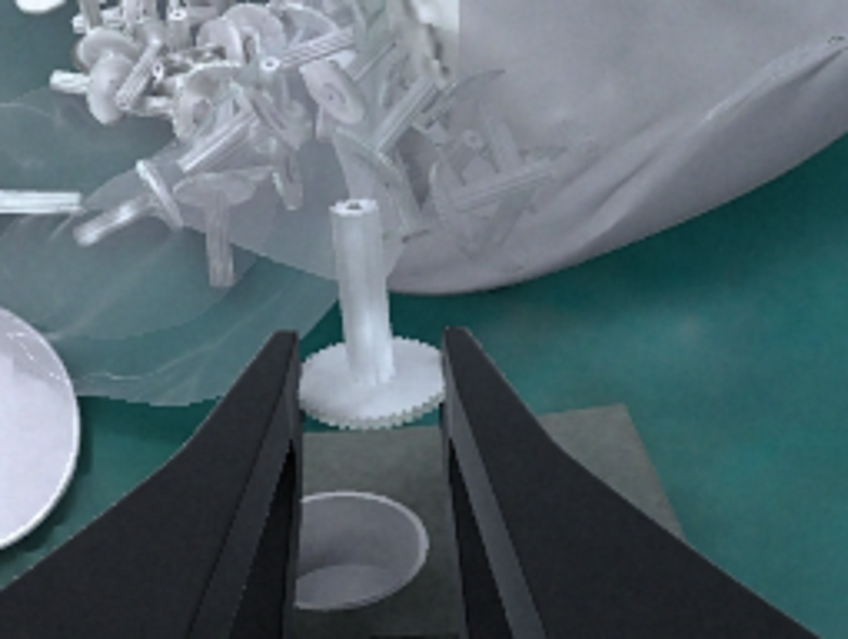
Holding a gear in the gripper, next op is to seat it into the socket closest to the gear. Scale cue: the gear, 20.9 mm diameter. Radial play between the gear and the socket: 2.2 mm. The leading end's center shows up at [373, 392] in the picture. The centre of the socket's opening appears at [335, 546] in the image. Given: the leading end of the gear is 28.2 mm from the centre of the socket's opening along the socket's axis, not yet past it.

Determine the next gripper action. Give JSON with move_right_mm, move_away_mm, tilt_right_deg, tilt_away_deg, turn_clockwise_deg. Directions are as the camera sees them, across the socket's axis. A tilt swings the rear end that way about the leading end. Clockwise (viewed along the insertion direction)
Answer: {"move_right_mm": -8.2, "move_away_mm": 0.4, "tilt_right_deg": 0, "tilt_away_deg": 1, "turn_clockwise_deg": 0}

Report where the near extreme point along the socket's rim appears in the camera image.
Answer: [340, 604]

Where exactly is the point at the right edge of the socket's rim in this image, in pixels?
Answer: [419, 536]

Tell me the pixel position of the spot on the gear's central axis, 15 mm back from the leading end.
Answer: [363, 296]

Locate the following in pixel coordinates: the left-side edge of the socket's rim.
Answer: [250, 553]

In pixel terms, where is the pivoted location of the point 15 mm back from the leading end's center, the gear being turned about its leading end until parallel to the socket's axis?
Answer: [363, 295]

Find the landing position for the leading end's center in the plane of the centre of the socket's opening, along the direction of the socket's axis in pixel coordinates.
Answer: [390, 541]
